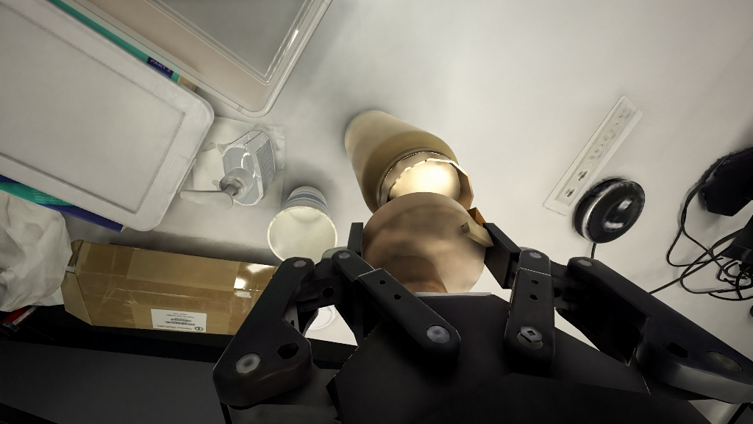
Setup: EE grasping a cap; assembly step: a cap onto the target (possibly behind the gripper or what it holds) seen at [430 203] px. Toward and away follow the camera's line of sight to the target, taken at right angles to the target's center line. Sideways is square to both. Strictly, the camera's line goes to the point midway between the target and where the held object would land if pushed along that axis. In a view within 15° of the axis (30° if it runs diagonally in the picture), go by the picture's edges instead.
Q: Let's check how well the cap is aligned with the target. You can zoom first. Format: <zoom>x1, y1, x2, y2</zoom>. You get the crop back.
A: <zoom>280, 90, 490, 300</zoom>
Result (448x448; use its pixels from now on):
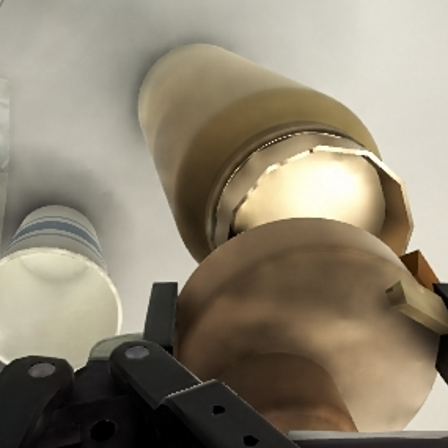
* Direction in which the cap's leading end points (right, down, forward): [-0.09, -0.39, 0.92]
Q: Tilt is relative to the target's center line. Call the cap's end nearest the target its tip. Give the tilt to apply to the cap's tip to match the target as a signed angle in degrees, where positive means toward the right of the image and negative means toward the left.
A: -3°
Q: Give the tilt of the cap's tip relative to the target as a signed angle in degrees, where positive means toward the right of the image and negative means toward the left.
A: +3°
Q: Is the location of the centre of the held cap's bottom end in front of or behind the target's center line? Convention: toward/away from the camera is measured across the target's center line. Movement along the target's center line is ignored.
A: Behind
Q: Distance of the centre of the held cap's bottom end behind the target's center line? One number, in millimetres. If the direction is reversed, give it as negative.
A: 4.1
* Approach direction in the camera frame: [-0.18, -0.42, 0.89]
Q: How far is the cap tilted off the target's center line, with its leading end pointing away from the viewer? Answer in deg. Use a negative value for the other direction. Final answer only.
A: 5
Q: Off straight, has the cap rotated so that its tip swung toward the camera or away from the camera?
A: Away from the camera
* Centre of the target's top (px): [320, 242]
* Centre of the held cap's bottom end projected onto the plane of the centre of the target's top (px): [269, 291]
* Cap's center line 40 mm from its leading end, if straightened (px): [345, 421]
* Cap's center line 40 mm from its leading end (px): [331, 417]
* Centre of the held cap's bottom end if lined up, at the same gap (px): [352, 278]
